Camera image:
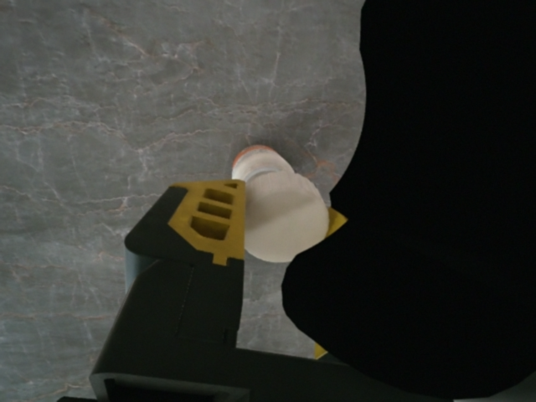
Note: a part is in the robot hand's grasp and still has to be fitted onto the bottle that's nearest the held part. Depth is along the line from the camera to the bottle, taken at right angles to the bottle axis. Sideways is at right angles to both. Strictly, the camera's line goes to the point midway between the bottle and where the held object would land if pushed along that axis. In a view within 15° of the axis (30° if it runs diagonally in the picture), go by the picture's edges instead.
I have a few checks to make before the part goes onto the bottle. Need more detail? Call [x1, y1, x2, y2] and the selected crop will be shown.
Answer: [200, 130, 360, 290]
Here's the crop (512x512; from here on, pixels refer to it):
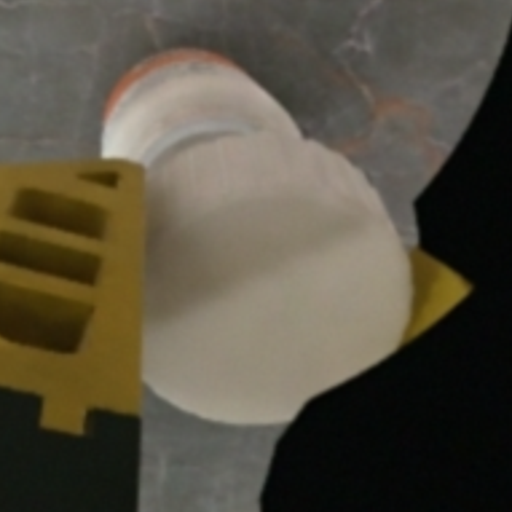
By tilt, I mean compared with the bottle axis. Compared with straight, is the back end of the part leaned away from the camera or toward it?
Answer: Away from the camera
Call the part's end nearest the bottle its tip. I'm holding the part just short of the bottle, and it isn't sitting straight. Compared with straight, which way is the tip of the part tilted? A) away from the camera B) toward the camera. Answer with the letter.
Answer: B
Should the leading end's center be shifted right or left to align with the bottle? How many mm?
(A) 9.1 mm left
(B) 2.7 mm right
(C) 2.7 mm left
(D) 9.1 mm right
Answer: C
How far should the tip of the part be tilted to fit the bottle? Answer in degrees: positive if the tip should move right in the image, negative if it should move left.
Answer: -6°
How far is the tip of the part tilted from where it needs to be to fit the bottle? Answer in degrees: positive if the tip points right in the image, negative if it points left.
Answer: +6°
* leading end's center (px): (253, 258)
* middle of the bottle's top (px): (218, 214)
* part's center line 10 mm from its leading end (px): (262, 295)
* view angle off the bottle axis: 18 deg
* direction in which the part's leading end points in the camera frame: [-0.08, -0.50, 0.86]
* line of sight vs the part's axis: 33 deg
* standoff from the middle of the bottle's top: 27.1 mm
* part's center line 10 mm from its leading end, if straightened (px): (264, 281)
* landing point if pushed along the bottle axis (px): (232, 208)
